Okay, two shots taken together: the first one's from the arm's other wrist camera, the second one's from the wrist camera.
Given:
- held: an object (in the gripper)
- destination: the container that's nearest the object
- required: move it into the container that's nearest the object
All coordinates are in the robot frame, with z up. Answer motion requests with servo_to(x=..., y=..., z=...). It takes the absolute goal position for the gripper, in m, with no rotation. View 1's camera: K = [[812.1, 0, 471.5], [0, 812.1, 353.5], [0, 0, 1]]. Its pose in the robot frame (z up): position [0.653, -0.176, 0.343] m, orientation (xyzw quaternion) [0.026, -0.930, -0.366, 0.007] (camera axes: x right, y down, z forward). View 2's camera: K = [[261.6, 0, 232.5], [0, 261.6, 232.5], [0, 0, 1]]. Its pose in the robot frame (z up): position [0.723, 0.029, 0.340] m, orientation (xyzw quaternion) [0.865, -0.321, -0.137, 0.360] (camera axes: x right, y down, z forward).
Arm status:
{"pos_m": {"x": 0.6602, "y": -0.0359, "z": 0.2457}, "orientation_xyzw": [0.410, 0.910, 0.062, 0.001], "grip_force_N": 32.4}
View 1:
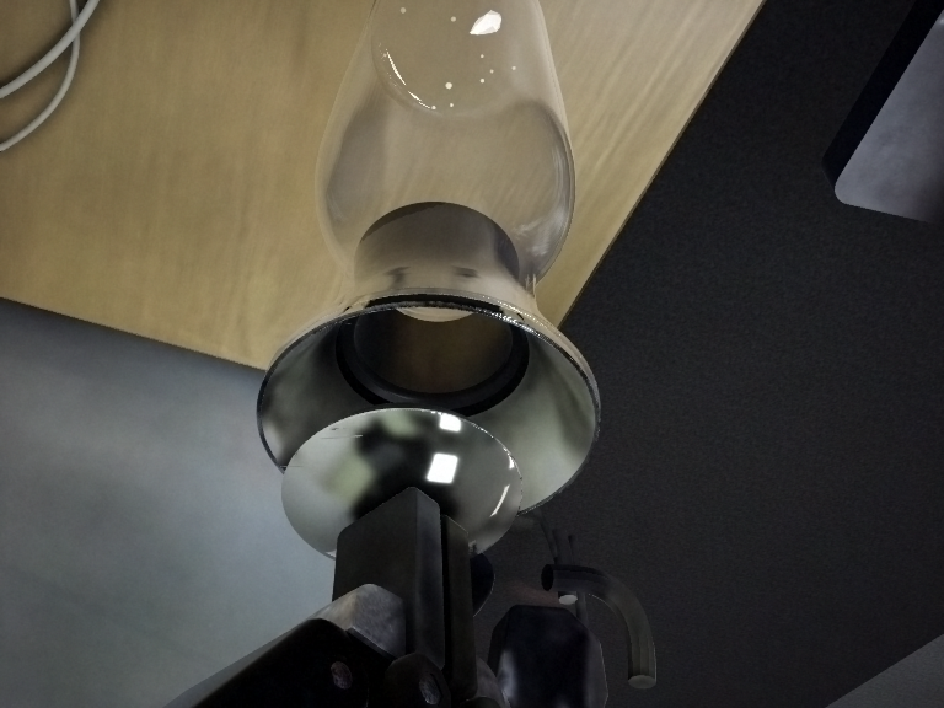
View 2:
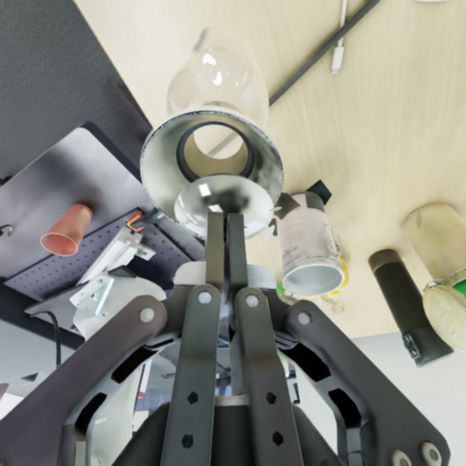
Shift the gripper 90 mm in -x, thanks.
servo_to(x=0.5702, y=-0.0359, z=0.2457)
